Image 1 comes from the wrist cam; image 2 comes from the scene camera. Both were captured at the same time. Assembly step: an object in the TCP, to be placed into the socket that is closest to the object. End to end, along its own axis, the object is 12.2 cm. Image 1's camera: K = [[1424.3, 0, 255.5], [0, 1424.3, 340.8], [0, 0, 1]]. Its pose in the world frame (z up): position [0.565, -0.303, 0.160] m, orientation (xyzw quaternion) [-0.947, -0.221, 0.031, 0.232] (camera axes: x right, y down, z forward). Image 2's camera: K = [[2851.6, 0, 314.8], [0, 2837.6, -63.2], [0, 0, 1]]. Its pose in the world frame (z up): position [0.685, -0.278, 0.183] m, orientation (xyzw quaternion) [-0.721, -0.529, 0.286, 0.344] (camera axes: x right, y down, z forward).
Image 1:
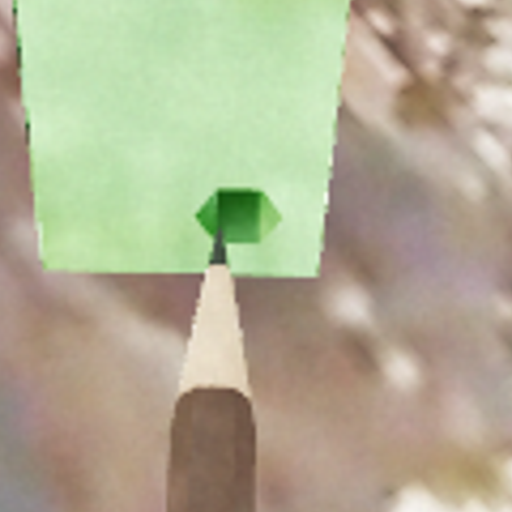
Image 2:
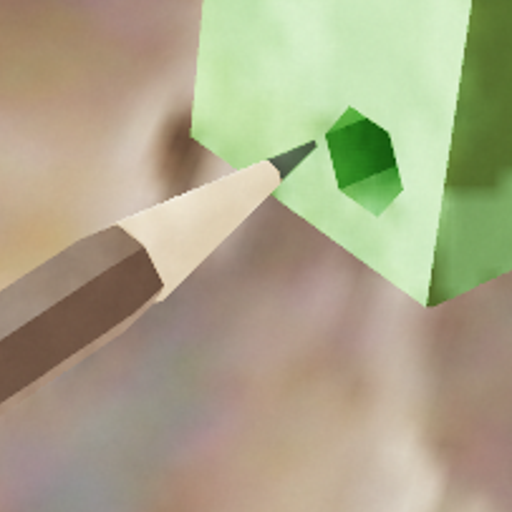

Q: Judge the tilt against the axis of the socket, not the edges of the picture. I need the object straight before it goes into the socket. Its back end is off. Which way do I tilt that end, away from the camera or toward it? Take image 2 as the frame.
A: Toward the camera.

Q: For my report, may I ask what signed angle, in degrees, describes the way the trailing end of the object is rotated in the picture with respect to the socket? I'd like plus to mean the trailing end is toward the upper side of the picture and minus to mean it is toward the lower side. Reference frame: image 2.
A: -10°

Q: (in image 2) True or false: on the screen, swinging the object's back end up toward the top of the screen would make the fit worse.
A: False
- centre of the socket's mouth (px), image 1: (238, 217)
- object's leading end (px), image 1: (219, 229)
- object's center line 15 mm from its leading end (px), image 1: (214, 386)
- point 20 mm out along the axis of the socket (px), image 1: (238, 393)
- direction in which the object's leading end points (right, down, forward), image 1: [0.02, -0.92, 0.40]
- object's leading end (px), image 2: (314, 143)
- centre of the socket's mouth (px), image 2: (363, 161)
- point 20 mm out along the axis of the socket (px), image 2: (142, 255)
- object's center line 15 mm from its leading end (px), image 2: (147, 255)
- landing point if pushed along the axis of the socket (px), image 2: (349, 129)
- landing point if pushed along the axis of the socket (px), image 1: (219, 202)

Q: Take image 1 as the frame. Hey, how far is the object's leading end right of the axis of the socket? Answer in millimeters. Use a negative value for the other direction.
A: -2

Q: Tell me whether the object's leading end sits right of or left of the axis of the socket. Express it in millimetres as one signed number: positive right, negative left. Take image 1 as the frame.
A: -2
